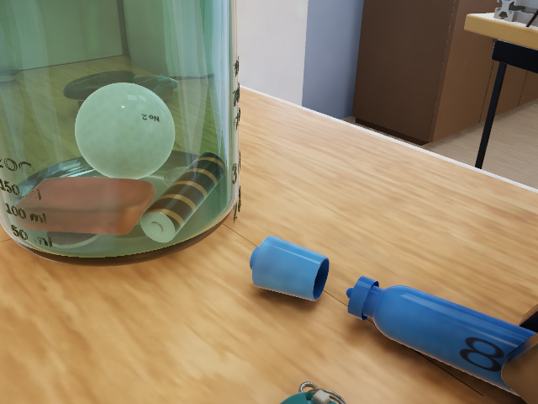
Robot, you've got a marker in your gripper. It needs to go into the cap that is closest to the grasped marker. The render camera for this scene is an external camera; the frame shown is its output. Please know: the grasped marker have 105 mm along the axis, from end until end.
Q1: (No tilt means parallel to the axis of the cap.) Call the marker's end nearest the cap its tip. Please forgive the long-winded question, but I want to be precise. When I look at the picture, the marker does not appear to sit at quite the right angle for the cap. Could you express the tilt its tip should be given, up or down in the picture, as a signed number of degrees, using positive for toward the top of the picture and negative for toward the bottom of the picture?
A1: -4°
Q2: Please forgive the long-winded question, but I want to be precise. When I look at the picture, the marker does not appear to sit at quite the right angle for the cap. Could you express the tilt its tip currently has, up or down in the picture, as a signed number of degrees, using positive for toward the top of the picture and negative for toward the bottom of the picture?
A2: +4°
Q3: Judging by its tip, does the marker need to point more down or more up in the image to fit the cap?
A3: down
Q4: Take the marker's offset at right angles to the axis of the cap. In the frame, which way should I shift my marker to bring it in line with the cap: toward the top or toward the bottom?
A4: top
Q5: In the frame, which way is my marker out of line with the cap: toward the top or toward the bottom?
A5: bottom
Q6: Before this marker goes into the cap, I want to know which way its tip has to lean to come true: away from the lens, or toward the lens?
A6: Toward the lens
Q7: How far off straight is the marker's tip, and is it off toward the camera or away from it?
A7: 4°, away from the camera
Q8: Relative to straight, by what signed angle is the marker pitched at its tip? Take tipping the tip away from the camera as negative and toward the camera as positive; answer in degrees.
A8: -4°
